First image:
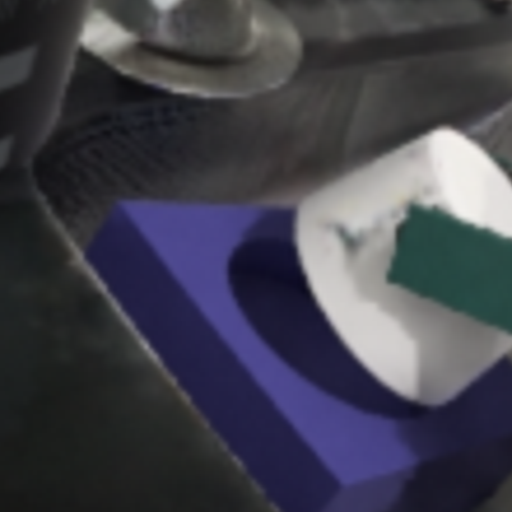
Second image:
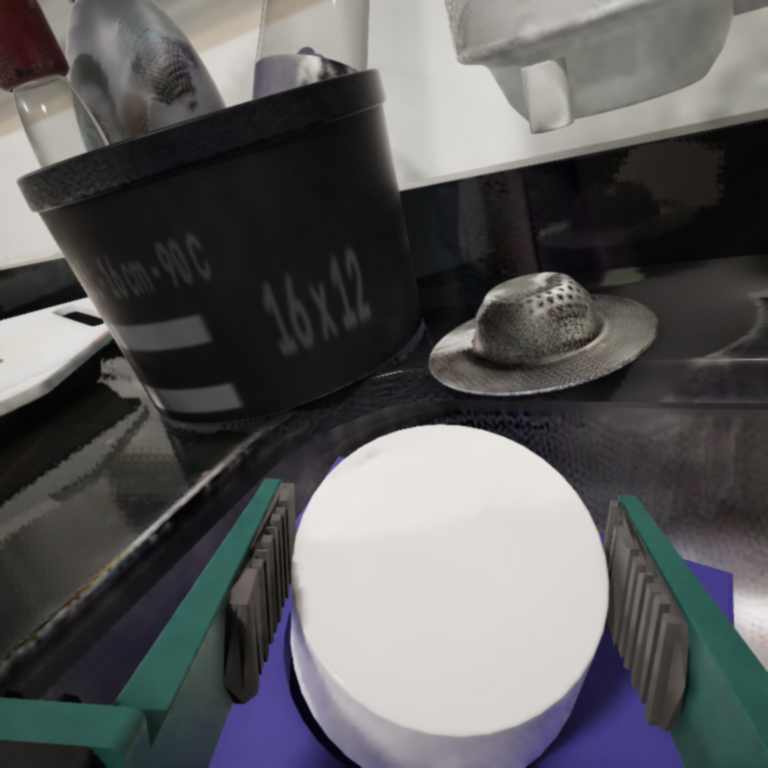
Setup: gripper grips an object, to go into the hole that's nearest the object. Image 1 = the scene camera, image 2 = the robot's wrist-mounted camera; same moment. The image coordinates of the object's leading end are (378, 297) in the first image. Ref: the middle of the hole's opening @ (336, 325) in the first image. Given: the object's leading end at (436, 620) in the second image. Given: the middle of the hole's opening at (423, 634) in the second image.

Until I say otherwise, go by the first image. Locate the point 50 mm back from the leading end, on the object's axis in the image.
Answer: (499, 216)

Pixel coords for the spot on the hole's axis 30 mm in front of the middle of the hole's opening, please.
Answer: (388, 260)

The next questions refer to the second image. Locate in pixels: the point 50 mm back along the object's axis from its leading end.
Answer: (448, 556)

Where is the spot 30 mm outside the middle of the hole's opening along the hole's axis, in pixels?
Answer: (427, 575)

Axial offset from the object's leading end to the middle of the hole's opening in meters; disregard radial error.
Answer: 0.016 m

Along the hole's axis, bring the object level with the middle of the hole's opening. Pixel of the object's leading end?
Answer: (433, 650)

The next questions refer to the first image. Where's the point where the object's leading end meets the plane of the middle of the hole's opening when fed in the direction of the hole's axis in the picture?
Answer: (351, 332)

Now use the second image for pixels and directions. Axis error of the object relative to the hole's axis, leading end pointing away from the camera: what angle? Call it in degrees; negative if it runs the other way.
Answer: +16

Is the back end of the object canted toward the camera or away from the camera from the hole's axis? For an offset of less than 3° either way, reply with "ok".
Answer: toward

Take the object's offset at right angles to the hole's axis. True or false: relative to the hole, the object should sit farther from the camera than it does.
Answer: True

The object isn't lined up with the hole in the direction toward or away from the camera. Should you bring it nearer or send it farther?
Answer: Farther

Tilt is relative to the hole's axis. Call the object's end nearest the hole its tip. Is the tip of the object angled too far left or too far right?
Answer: Too far left

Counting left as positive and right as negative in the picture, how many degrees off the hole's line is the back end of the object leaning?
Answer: -2°

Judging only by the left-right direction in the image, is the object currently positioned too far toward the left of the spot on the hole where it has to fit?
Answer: No

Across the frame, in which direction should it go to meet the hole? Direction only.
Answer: left
